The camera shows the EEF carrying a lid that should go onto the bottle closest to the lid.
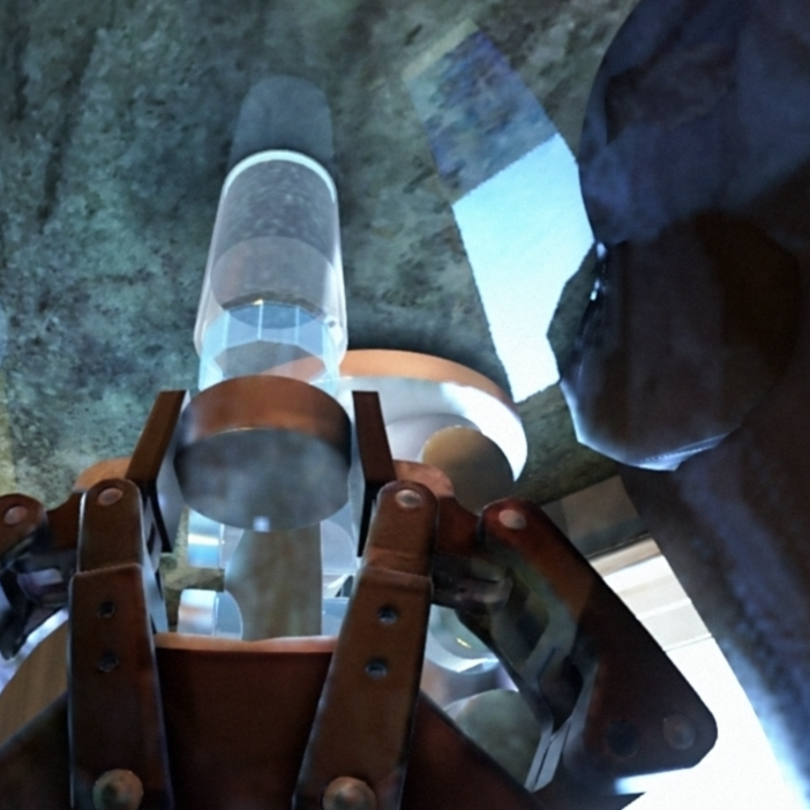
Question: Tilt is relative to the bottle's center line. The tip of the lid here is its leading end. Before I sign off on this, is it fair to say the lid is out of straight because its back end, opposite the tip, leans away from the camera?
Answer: No

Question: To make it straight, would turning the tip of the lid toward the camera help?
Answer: Yes

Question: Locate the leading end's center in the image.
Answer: x=265, y=434

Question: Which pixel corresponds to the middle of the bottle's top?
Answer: x=267, y=384

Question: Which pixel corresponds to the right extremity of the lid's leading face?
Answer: x=352, y=439

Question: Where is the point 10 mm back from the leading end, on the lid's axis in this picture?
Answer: x=264, y=468

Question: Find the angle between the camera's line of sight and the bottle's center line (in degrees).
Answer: 52°

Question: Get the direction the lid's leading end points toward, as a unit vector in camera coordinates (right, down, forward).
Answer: [0.00, -0.78, 0.63]

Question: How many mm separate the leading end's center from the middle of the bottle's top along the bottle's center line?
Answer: 15.3 mm

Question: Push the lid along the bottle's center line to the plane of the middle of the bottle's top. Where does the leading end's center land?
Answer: x=268, y=385

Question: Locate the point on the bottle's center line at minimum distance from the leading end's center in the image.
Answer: x=265, y=434
